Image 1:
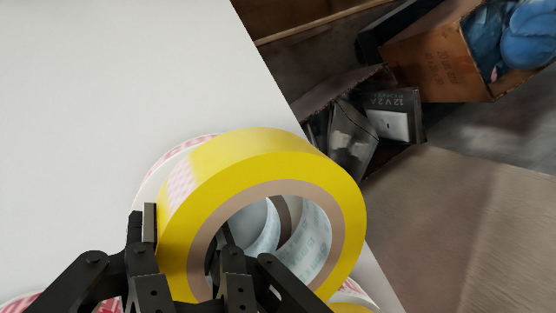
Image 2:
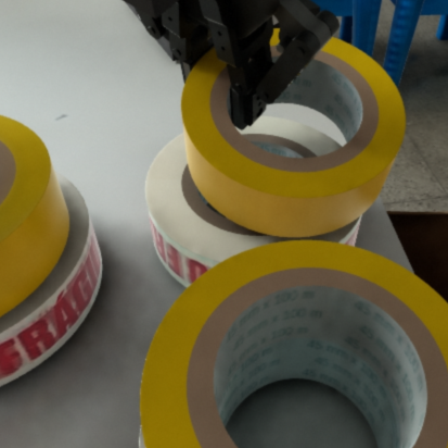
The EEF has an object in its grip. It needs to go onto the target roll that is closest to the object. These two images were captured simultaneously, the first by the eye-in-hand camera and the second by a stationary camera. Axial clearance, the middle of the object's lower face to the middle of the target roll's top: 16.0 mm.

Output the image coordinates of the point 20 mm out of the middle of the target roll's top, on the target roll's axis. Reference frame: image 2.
(258, 155)

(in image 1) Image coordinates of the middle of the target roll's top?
(229, 234)

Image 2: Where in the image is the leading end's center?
(288, 148)

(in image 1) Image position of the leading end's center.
(251, 216)

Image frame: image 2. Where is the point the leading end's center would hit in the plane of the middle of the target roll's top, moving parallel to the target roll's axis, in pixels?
(286, 167)

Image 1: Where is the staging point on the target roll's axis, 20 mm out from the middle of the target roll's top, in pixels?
(233, 246)

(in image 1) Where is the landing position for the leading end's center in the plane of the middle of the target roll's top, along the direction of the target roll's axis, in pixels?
(247, 208)

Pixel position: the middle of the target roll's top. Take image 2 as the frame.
(257, 179)

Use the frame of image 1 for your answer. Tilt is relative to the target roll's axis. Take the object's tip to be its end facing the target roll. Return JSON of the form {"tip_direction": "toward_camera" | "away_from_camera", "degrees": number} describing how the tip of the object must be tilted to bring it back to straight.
{"tip_direction": "away_from_camera", "degrees": 13}

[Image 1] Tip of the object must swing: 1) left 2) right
2

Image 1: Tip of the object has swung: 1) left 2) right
1

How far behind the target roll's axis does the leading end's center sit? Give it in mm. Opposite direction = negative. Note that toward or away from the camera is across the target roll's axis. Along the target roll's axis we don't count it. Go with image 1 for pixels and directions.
-13.1

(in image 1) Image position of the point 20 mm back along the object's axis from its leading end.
(260, 233)

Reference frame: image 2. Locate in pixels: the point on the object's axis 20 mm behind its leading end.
(291, 128)

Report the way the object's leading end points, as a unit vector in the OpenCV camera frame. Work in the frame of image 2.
[-0.10, 0.54, 0.84]
